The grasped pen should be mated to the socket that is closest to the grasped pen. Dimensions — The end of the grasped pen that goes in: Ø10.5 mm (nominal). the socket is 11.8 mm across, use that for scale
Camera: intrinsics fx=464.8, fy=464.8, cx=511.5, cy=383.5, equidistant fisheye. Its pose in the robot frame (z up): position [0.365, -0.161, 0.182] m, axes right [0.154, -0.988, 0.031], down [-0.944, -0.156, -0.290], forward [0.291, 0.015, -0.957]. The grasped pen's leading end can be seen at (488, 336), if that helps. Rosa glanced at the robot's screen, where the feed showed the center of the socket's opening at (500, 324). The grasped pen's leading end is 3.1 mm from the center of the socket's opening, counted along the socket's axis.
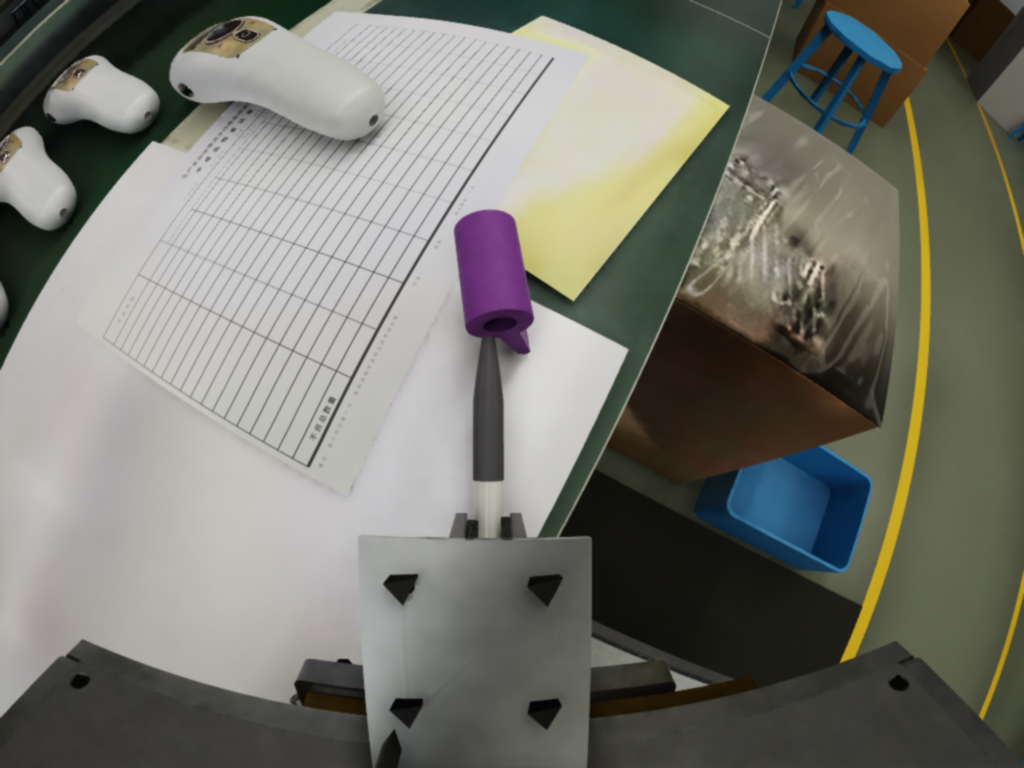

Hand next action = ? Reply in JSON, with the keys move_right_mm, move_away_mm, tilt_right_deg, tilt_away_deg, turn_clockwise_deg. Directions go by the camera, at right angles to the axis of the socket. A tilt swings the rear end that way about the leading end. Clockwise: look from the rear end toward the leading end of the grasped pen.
{"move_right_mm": 4.6, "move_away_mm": -1.7, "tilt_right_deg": 9, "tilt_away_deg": -12, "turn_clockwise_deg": 0}
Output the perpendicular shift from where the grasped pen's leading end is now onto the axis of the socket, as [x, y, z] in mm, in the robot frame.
[1.4, -4.3, 1.9]
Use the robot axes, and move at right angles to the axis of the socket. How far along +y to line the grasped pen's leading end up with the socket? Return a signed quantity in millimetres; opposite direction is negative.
-4.3
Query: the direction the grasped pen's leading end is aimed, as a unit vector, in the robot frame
[0.96, 0.16, 0.21]
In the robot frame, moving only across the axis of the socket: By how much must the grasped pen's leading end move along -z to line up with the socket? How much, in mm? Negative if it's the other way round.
-1.9
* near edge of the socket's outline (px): (499, 317)
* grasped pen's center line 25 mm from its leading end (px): (488, 409)
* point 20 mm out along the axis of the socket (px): (508, 379)
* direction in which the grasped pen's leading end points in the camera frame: [0.00, -1.00, 0.08]
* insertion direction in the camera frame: [-0.15, -0.95, 0.28]
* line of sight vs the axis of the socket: 66°
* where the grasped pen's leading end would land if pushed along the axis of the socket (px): (487, 328)
